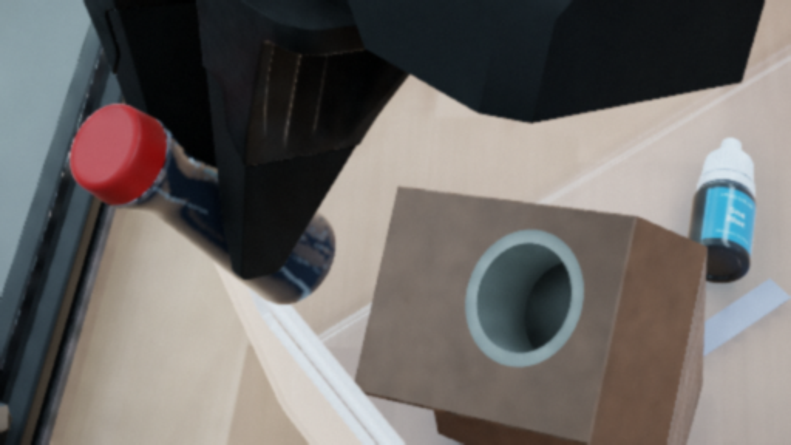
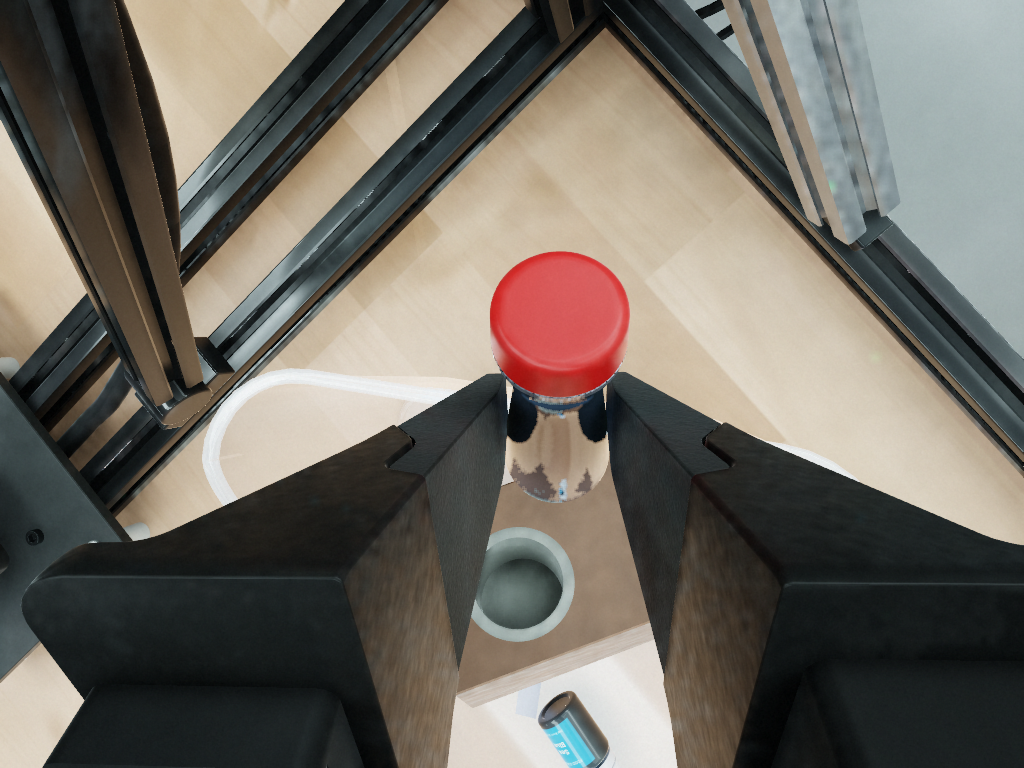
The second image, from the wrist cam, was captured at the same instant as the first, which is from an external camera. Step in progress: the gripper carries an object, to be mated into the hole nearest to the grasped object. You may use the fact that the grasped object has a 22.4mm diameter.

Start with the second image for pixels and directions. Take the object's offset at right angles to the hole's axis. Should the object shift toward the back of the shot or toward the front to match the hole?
Toward the front

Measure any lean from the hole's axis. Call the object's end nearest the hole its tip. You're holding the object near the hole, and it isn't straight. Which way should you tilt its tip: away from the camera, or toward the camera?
toward

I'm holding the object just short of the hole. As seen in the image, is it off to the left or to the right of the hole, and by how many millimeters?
To the right, 14.1 mm

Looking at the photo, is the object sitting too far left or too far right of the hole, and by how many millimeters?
Too far right, 14.1 mm

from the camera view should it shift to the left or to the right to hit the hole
to the left
